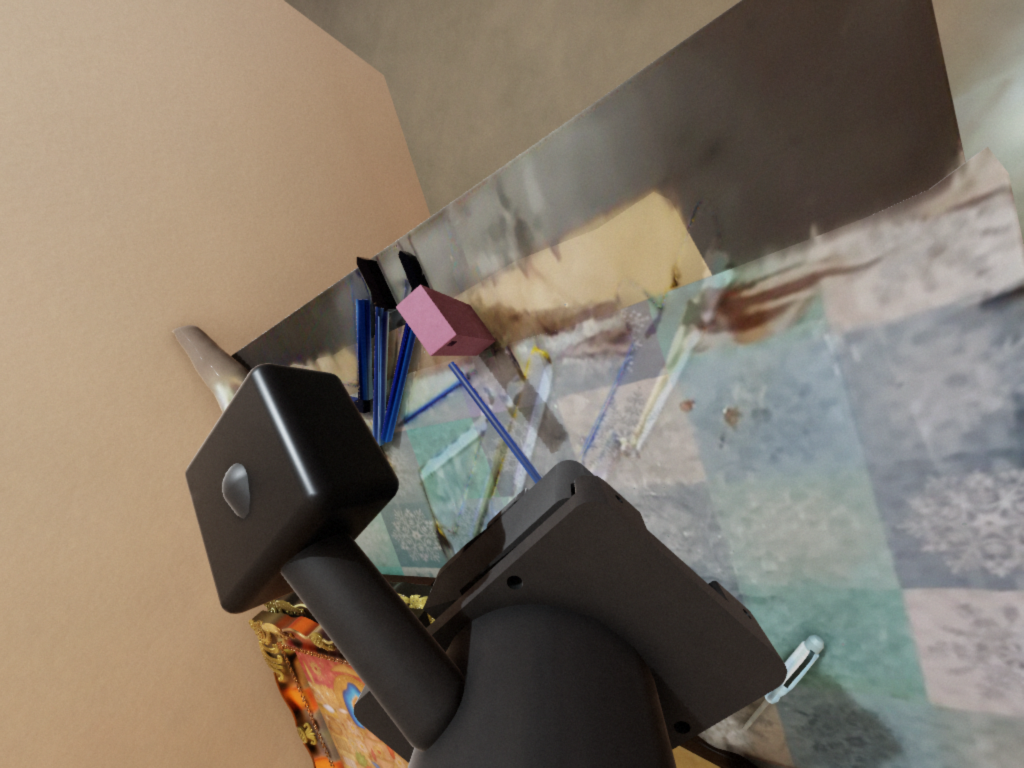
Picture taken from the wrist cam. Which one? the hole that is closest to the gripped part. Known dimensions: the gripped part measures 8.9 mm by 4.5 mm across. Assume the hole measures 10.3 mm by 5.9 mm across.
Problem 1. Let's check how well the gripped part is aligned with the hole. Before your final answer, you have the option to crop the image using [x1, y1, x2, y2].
[400, 320, 500, 420]
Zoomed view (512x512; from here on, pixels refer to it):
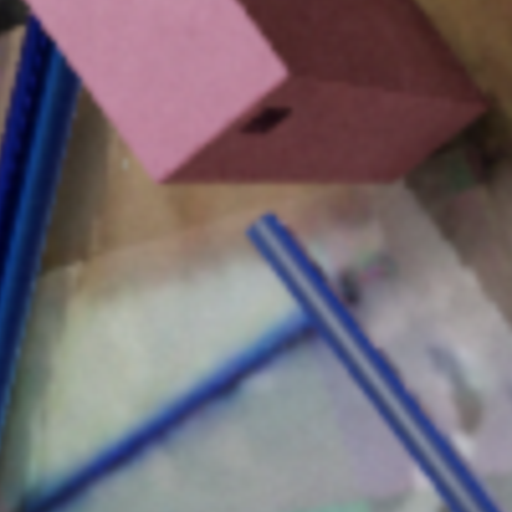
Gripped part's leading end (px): (270, 233)
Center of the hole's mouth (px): (265, 121)
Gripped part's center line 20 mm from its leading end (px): (347, 336)
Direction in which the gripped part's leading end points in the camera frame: [-0.57, -0.69, 0.45]
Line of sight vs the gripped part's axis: 55 degrees
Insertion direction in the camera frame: [-0.59, -0.81, 0.07]
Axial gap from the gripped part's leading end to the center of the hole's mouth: 15 mm
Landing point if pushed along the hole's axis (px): (207, 145)
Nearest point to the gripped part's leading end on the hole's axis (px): (326, 206)
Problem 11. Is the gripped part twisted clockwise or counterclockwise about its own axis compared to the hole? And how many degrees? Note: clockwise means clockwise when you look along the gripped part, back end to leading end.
Can't tell exactly from this view: somewhere between 33 degrees clockwise and 4 degrees counterclockwise. I'd look again from closer, or from another side.
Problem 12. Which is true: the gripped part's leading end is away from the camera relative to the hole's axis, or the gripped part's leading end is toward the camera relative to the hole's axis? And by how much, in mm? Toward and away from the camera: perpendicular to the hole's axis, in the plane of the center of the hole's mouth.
Can't tell exactly from this view: somewhere between 13 mm toward and 1 mm toward. I'd look again from closer, or from another side.
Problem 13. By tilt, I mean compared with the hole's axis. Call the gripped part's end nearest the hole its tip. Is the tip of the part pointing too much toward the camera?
No
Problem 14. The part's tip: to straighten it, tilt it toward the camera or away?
Toward, by 23°.
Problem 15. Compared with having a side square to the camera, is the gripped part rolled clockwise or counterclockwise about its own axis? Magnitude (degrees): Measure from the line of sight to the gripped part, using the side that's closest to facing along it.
Unclear from this view: probably between 3 degrees clockwise and 33 degrees counterclockwise. A closer look or another angle would help.
